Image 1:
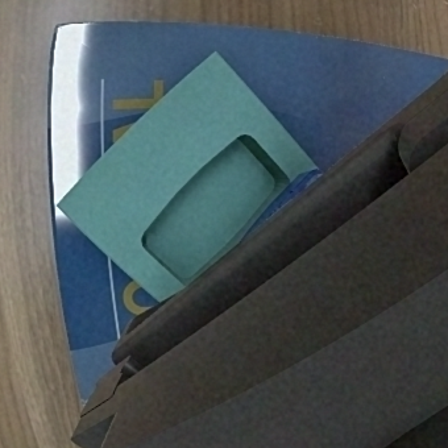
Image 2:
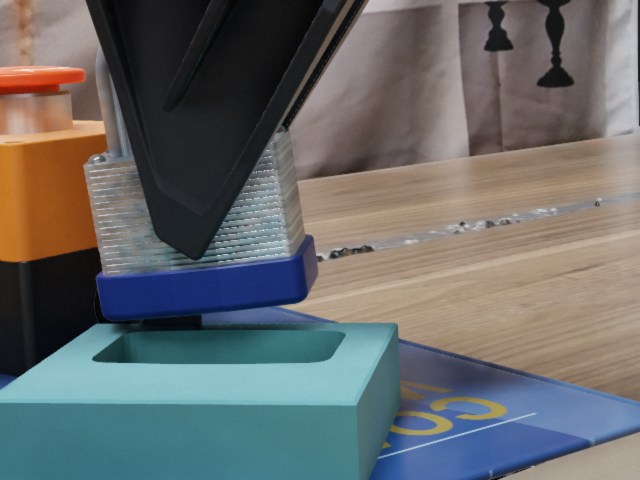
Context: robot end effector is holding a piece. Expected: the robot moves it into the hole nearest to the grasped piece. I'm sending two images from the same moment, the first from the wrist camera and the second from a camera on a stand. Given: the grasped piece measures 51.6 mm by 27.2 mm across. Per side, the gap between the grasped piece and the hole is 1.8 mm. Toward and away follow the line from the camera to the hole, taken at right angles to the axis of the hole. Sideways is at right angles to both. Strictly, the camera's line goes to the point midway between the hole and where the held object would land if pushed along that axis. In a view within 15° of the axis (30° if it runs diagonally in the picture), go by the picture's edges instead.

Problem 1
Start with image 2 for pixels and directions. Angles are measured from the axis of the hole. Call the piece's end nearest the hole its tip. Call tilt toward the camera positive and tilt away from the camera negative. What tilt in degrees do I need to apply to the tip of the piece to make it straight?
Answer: +3°

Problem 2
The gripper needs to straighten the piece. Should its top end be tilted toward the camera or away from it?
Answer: away

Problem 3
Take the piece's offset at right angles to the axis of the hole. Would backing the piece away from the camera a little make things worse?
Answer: Yes

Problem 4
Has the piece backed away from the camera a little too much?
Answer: Yes

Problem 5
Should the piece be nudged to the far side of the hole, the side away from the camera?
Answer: No

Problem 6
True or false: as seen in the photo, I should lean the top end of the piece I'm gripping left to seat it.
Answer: False

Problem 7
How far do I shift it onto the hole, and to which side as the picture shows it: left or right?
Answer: 1.1 mm to the right

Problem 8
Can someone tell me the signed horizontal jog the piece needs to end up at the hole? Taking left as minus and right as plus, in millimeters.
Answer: +1.1 mm
